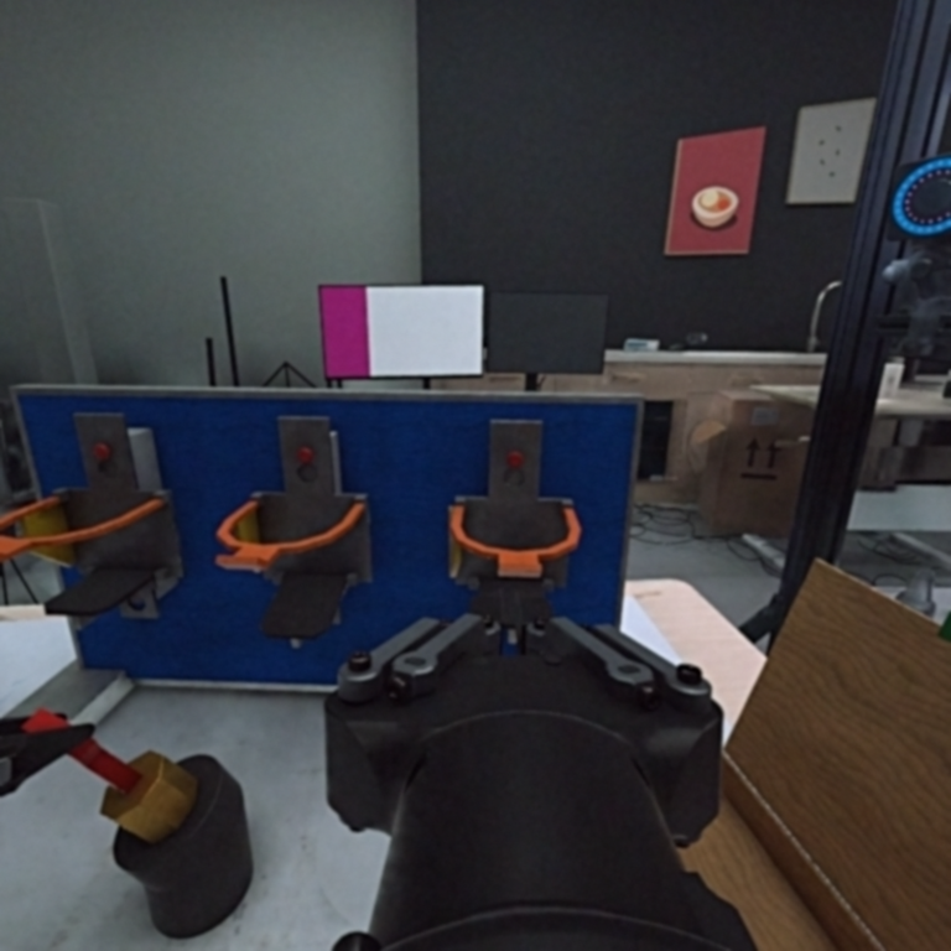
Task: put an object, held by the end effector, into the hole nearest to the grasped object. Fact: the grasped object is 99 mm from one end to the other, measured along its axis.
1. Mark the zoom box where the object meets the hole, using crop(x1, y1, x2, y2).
crop(10, 580, 300, 870)
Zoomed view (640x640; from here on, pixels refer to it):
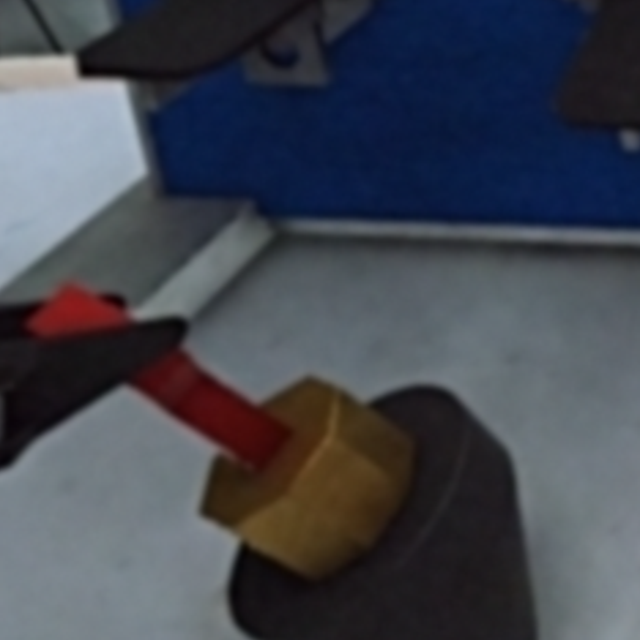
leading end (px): [352, 501]
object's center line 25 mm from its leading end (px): [286, 458]
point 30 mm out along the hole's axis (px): [279, 438]
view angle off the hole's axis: 51 degrees
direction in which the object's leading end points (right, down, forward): [0.33, 0.78, 0.53]
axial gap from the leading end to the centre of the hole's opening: 1.8 mm
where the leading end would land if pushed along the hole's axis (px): [357, 505]
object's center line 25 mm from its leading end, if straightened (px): [293, 450]
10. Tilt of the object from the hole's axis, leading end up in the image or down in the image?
up
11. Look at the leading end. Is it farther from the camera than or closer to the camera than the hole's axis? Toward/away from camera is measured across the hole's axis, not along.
closer
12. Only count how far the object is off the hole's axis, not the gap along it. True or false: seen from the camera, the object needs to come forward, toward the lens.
False
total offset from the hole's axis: 3.6 mm
